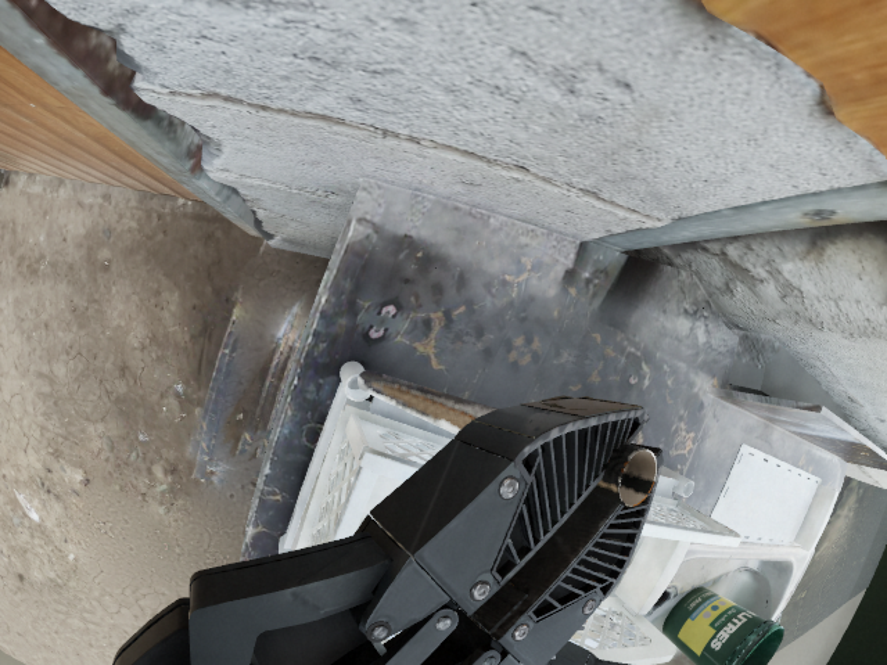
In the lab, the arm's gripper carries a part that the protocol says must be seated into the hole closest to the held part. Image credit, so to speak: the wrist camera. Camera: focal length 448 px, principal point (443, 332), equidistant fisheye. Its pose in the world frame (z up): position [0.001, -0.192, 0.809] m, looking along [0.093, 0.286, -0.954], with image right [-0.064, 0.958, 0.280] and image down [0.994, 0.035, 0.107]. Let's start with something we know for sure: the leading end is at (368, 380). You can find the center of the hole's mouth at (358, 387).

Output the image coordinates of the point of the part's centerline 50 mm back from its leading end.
(392, 390)
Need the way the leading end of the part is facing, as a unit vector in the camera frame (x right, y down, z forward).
[-0.44, -0.01, 0.90]
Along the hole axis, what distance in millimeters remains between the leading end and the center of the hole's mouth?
Can't tell exactly from nearly end-on: probably 0 to 12 mm. A side view would help.
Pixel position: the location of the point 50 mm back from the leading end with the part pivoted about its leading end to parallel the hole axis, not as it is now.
(378, 398)
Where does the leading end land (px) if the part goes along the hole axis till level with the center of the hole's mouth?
(367, 379)
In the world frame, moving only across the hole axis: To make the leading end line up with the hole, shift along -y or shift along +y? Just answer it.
-y
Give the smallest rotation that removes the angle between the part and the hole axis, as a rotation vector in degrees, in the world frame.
[10, 6, 0]
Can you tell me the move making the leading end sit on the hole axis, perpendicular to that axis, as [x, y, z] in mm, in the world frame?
[5.9, -6.3, 0.0]
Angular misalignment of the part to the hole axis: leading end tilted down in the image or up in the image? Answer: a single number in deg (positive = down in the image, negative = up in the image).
5
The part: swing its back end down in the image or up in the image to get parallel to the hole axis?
Down
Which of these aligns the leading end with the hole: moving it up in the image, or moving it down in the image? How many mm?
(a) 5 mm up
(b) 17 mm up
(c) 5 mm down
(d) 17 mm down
c
